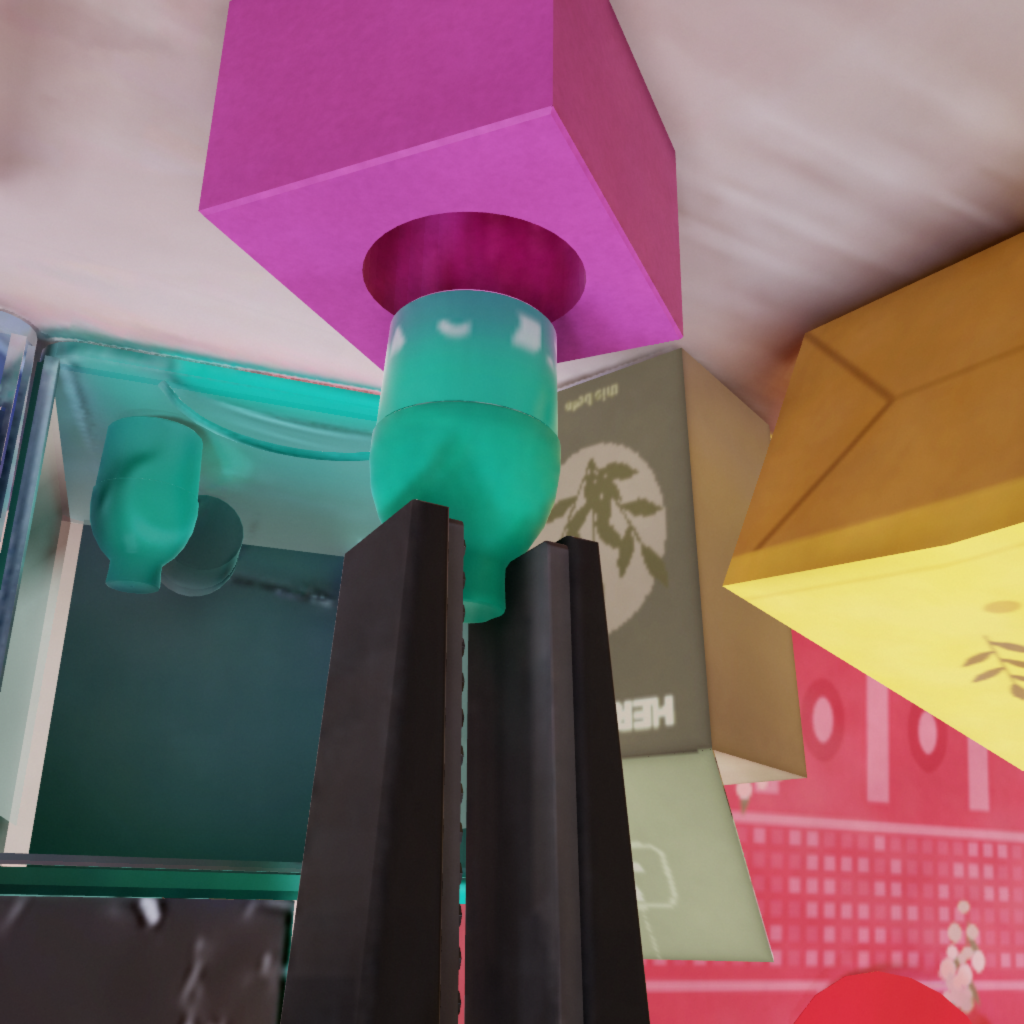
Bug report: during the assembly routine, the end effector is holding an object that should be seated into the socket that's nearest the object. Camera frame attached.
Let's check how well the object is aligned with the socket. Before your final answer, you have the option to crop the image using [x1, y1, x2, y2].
[300, 190, 760, 650]
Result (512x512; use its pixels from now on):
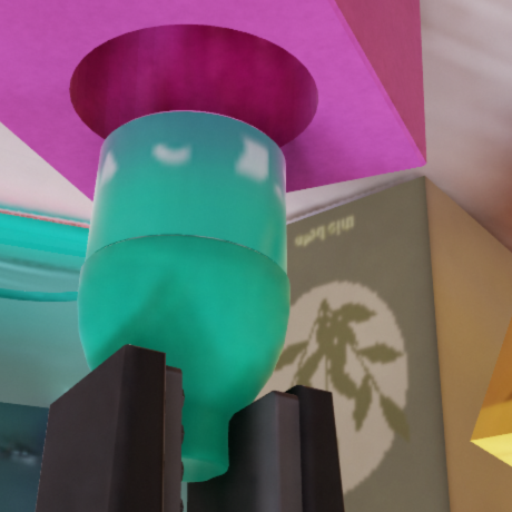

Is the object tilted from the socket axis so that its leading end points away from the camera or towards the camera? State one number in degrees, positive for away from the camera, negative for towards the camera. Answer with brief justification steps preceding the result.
Leading end at [193, 157]
20 mm back along its center line: [184, 302]
If it were straight, that would be at [188, 302]
The difference has a component of 0.3 px away from the camera
At about 3.25 px/mm, that's 0.3 / 3.25 = 0.1 mm
Its rear end leans asin(0.1 / 20) = 0° that way
=> 0

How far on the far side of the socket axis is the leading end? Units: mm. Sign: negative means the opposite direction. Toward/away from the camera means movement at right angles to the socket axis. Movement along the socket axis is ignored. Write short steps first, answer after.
Leading end at [193, 157], socket at [194, 101]
Gap along the axis ≈ 6.6 mm
Pushed straight in, it lands at [195, 112]
Its miss has a component of 11.9 px away from the camera
Scale that way ≈ 4.3 px/mm
Offset = 11.9 / 4.3 = 2.8 mm
=> 2.8
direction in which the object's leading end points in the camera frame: [0.04, -0.94, 0.35]
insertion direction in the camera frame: [0.02, -0.94, 0.35]
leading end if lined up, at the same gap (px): [192, 146]
